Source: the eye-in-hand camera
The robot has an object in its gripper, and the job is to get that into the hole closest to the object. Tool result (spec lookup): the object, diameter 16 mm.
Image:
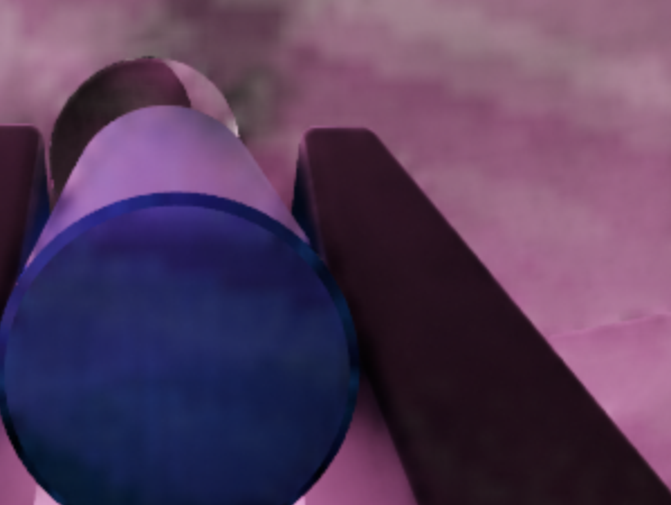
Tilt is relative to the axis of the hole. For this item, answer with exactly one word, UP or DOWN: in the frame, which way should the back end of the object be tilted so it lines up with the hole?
DOWN
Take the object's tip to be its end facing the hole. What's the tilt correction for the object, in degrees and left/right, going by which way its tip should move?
15° left
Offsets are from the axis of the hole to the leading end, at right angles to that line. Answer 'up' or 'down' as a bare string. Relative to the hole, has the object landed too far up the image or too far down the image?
down
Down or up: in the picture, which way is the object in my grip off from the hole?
down
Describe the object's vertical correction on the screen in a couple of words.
Move it up
